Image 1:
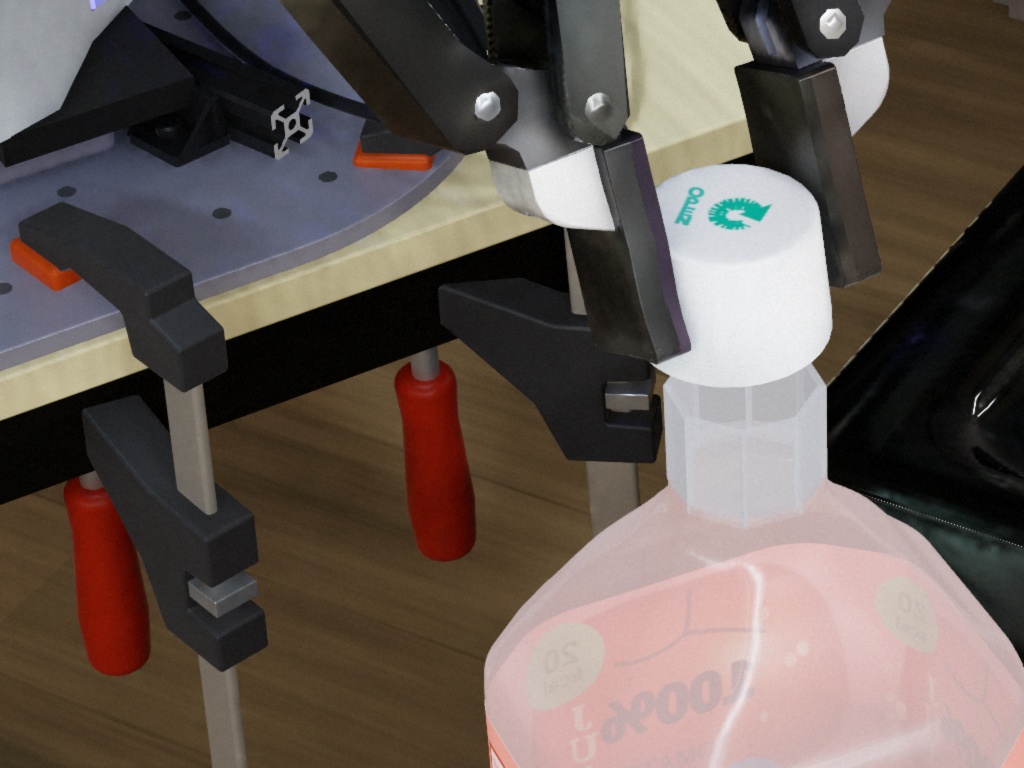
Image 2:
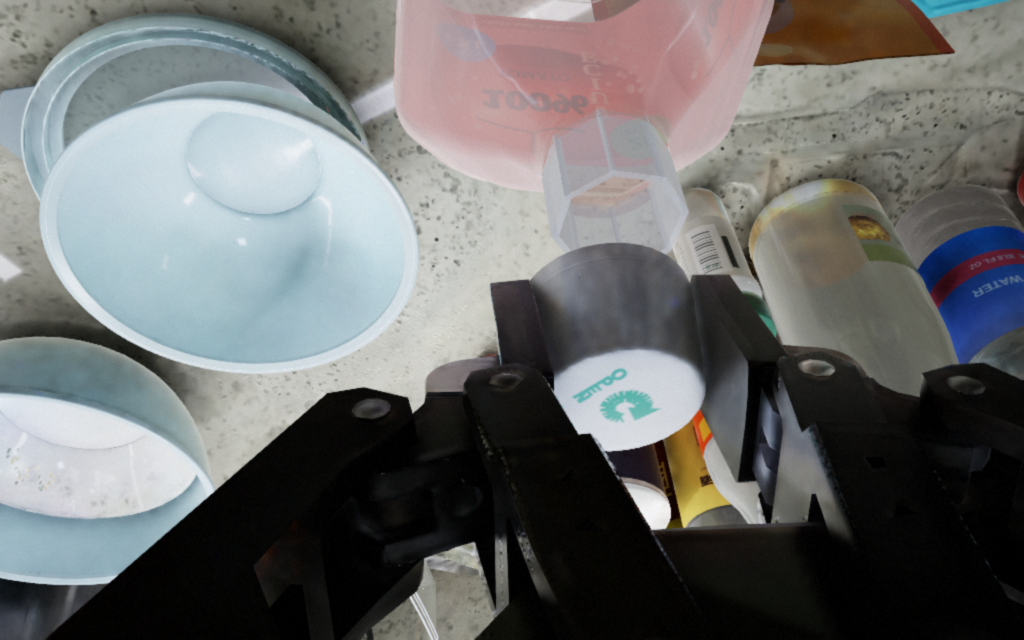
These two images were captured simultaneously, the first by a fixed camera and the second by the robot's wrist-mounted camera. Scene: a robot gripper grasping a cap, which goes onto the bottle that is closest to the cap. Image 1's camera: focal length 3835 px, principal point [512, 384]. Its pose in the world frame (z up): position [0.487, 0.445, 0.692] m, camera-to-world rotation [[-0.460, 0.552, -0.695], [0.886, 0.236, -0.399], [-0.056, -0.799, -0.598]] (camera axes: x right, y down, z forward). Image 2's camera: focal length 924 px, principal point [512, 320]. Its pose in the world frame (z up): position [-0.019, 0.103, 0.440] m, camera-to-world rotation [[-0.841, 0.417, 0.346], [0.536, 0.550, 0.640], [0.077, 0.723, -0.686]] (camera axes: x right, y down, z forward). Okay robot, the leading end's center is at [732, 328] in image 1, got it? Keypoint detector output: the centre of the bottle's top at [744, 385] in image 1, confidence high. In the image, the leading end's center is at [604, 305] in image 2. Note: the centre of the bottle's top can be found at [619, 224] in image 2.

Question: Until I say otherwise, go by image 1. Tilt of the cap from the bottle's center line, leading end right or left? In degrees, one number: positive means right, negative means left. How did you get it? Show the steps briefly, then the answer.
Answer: Leading end at [732, 328]
20 mm back along its center line: [729, 229]
If it were straight, that would be at [730, 228]
The difference has a component of 0.9 px left
At about 6.2 px/mm, that's 0.9 / 6.2 = 0.1 mm
Its back end leans asin(0.1 / 20) = 0° that way
Answer: 0
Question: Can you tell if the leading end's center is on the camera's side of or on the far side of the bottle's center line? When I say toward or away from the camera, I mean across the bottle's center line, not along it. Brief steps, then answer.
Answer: Image 1: leading end at [732, 328], bottle at [744, 385]
Image 2: leading end at [604, 305], bottle at [619, 224]
Let g be the gap along the axis, d the offset away from image 1's camera, and s the offset to the right in image 1
s ≈ -1.7 mm
In image 1 it looks 9.5 mm out along the axis: 0.8 g + 0.6 d = 9.5
In image 2 it looks 14.2 mm out along the axis: 0.67 g - 0.51 d + 0.54 s = 14.2
Solving: g = 17.2 mm, d = -7.1 mm
Answer: camera's side
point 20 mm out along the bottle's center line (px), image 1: [742, 289]
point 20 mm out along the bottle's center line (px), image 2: [636, 295]
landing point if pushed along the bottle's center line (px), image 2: [591, 245]
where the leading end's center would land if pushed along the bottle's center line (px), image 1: [734, 411]
